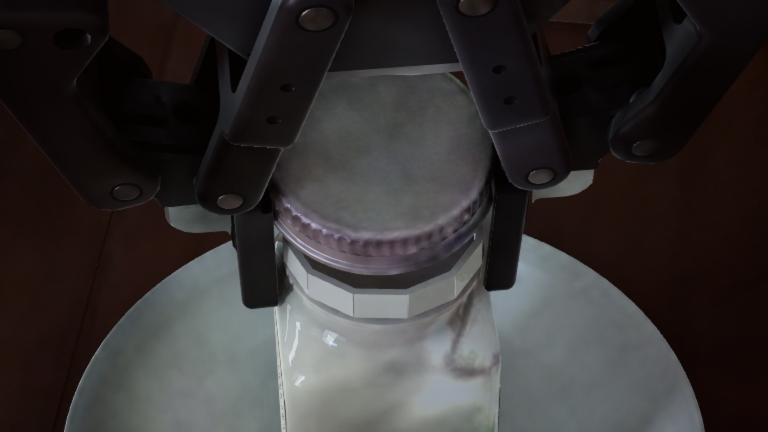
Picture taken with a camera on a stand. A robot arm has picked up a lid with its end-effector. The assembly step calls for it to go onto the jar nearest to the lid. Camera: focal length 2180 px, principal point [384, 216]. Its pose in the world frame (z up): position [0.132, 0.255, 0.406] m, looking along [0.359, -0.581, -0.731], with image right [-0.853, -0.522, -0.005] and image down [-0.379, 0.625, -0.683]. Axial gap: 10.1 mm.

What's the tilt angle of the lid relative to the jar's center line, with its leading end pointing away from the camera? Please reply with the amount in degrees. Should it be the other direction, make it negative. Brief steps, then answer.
Leading end at [377, 174]
10 mm back along its center line: [377, 143]
If it were straight, that would be at [377, 136]
The difference has a component of 6.9 px toward the camera
At about 3.88 px/mm, that's 6.9 / 3.88 = 1.8 mm
Its tail end leans asin(1.8 / 10) = 10° that way, so its leading end points away from the camera
=> +10
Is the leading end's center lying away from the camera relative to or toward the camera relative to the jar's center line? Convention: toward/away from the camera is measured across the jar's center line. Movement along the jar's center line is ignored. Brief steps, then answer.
Leading end at [377, 174], jar at [382, 219]
Gap along the axis ≈ 10.1 mm
Pushed straight on, it lands at [378, 211]
Its miss has a component of 8.0 px away from the camera
Scale that way ≈ 3.87 px/mm
Offset = 8.0 / 3.87 = 2.1 mm
=> Away
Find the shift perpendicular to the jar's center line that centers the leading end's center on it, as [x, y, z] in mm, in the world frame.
[-1.9, 1.3, 0.0]
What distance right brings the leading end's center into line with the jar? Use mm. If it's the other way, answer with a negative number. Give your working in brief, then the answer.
Leading end at [377, 174], jar at [382, 219]
Gap along the axis ≈ 10.1 mm
Pushed straight on, it lands at [378, 211]
Its miss has a component of 4.8 px left
Scale that way ≈ 5.3 px/mm
Offset = 4.8 / 5.3 = 0.9 mm
=> +0.9
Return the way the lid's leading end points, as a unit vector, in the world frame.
[0.09, -0.15, -0.98]
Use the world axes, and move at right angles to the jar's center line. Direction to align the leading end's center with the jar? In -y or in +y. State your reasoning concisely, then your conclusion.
Move right ≈ 0.9 mm, along [-0.85, -0.53, 0.00]
Move away from the camera ≈ -2.1 mm, along [0.53, -0.85, 0.00]
y: 0.9 × -0.53 + -2.1 × -0.85 = 1.3 mm
=> +y
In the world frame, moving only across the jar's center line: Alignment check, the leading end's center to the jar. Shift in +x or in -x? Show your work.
Move right ≈ 0.9 mm, along [-0.85, -0.53, 0.00]
Move away from the camera ≈ -2.1 mm, along [0.53, -0.85, 0.00]
x: 0.9 × -0.85 + -2.1 × 0.53 = -1.9 mm
=> -x
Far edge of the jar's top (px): [382, 147]
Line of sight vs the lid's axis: 34 degrees
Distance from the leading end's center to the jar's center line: 2.3 mm
